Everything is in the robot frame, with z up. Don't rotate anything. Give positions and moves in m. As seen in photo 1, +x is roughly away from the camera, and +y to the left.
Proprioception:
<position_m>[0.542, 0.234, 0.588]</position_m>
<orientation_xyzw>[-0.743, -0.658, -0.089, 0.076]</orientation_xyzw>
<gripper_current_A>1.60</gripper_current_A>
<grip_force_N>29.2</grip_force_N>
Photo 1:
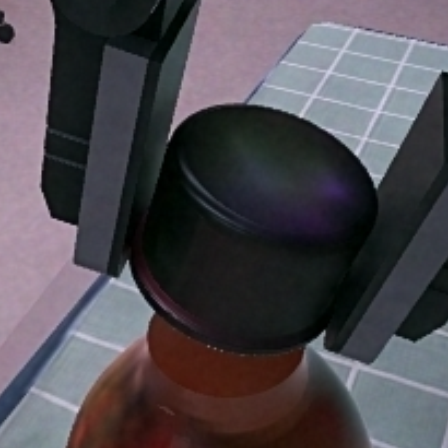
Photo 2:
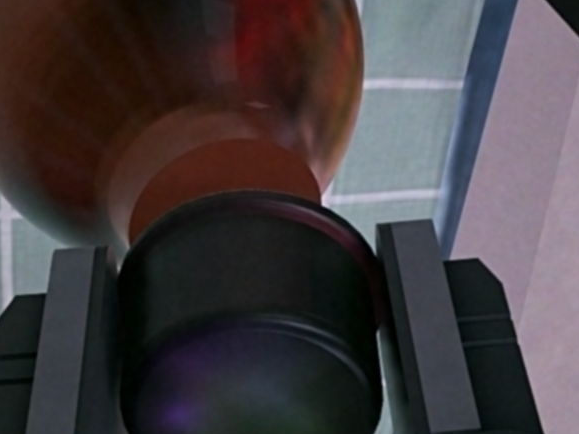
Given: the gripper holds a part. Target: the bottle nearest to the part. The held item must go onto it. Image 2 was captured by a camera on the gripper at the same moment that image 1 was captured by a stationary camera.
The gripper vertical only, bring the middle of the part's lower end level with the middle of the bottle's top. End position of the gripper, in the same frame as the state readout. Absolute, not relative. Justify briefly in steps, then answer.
Now at [0.542, 0.234, 0.588]
Move by [0.000, 0.000, -0.012]
x: 0.542 + 0.000 = 0.542
y: 0.234 + 0.000 = 0.234
z: 0.588 - 0.012 = 0.576
Answer: [0.542, 0.234, 0.576]
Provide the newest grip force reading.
29.2 N
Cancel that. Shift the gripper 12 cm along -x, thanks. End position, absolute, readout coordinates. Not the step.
[0.422, 0.234, 0.588]
